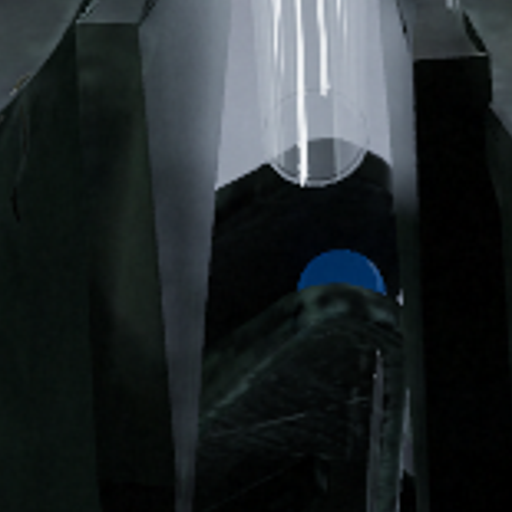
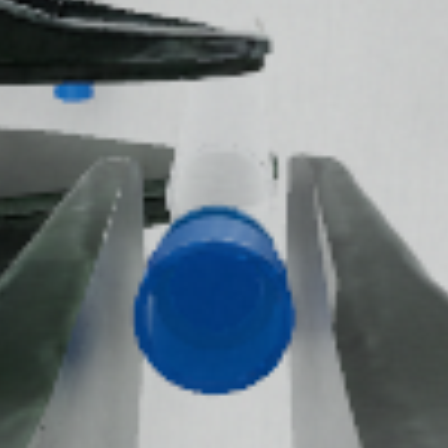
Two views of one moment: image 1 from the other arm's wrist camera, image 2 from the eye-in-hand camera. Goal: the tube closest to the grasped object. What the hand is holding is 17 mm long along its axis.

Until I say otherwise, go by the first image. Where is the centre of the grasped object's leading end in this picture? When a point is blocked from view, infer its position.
(340,285)
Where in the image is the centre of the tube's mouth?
(315,136)
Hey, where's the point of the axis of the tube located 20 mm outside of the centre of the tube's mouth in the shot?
(319,230)
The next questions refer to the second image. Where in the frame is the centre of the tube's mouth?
(221,196)
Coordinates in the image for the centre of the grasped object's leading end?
(217,259)
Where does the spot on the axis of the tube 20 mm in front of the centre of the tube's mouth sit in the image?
(218,245)
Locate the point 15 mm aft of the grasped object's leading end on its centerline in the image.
(214,312)
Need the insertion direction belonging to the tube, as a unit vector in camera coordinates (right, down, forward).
[0.01, -0.17, 0.98]
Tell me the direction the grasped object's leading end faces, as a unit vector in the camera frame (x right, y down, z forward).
[0.01, -0.17, 0.98]
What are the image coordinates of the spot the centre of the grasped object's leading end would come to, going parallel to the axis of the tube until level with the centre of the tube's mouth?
(221,175)
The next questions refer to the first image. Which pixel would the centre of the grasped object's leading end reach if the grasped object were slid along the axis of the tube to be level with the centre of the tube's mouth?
(336,134)
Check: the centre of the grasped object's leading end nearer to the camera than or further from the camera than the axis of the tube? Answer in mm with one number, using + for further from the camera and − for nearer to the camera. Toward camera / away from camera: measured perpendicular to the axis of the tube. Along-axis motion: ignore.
0.1
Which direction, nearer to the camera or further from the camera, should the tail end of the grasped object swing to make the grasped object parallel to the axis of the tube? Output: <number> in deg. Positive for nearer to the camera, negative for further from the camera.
0
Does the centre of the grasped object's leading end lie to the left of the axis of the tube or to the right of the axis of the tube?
Right
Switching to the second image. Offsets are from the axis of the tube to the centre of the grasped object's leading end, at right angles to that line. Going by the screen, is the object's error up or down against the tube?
The error is up on the screen.
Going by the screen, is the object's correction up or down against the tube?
The correction is down on the screen.
